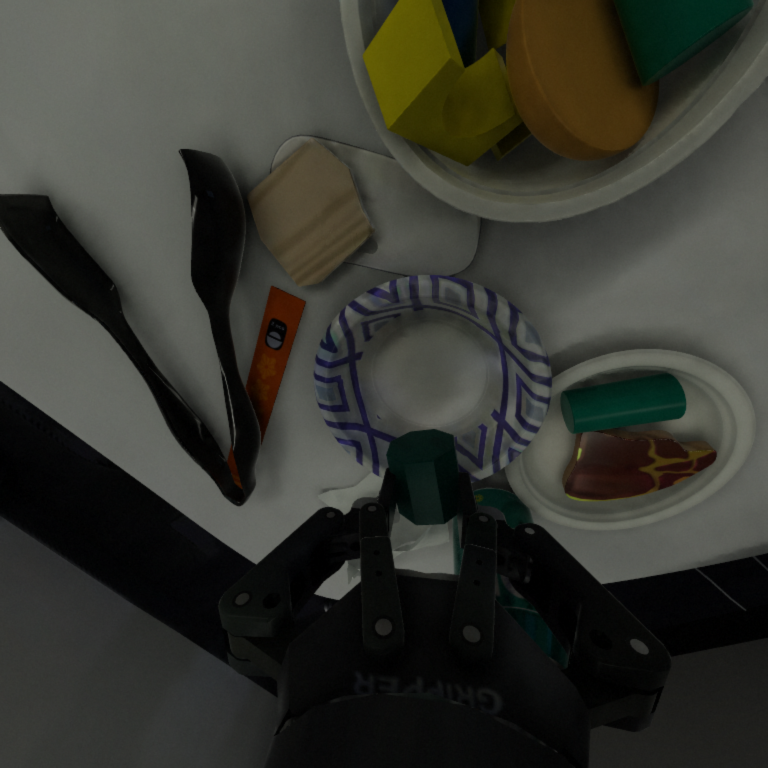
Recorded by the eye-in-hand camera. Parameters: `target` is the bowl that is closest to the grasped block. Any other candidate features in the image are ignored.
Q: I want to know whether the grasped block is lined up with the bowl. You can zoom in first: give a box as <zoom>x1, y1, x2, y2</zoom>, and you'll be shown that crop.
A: <zoom>260, 250, 720, 710</zoom>
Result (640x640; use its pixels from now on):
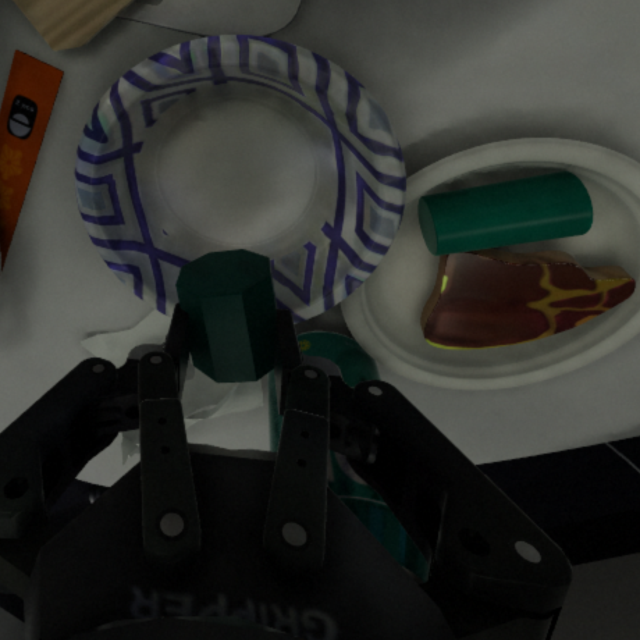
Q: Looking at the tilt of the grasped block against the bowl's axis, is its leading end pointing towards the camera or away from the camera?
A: Away
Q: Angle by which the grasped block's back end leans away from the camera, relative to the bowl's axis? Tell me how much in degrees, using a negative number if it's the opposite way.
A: -8.3
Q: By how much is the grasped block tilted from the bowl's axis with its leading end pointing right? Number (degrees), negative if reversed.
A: 0.6
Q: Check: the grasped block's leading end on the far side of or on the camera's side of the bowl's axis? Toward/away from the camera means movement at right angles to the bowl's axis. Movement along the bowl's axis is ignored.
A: Far side
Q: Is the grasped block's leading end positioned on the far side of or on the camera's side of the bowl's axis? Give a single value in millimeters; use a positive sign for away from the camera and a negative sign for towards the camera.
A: 33.2
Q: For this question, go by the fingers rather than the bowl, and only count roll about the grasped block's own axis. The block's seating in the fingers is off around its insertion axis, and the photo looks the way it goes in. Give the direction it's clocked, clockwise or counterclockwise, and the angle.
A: counterclockwise, 11.3°
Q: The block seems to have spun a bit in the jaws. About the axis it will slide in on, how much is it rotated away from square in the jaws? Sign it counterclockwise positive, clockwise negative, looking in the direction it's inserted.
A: 11.3°
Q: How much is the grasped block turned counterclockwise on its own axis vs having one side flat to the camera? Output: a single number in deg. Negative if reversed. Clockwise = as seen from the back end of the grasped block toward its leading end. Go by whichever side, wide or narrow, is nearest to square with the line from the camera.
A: 13.2
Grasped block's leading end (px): [232, 289]
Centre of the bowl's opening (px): [229, 210]
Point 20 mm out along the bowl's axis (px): [226, 233]
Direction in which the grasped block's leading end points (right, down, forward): [0.16, -0.31, 0.94]
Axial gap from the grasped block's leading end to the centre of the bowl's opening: 14.6 mm
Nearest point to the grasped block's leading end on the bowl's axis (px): [227, 226]
